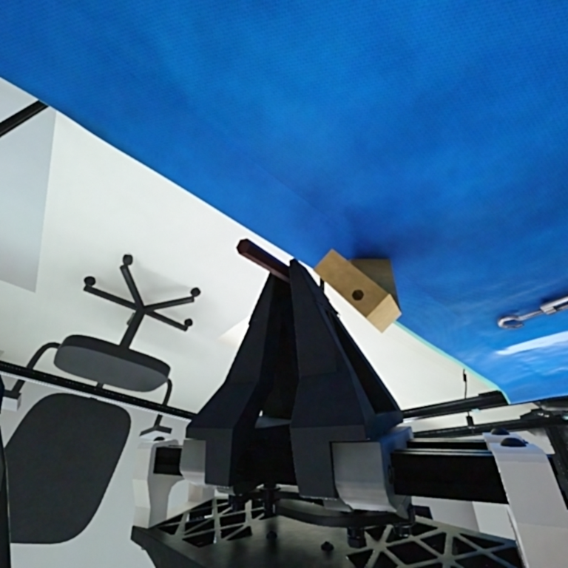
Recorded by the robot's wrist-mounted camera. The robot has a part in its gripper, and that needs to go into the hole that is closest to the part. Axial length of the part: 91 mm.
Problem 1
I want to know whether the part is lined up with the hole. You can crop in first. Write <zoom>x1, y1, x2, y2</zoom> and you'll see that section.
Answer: <zoom>290, 250, 390, 350</zoom>
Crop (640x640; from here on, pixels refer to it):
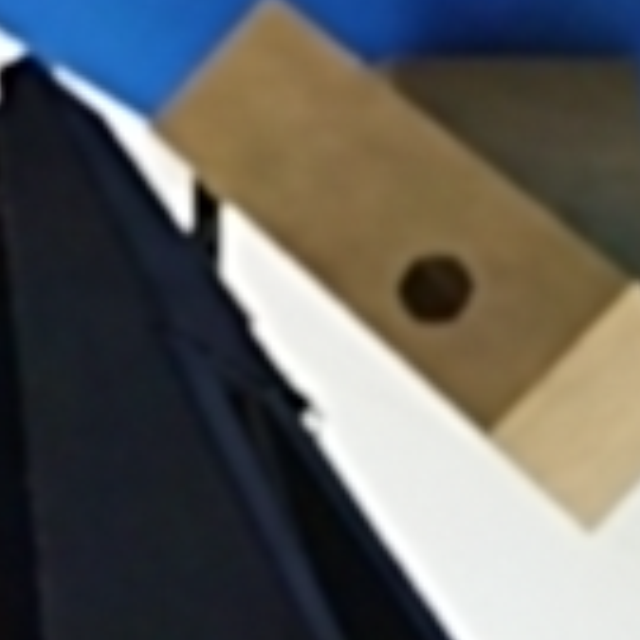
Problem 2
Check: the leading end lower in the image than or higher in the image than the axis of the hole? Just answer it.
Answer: Lower
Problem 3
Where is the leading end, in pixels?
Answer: (255, 320)
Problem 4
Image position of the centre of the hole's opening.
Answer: (435, 289)
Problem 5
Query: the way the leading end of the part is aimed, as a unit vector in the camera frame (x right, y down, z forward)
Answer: [0.50, 0.27, 0.82]
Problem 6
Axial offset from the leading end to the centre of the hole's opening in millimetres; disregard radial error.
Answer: 12.4 mm
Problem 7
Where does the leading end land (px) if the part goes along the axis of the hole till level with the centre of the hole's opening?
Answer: (295, 351)
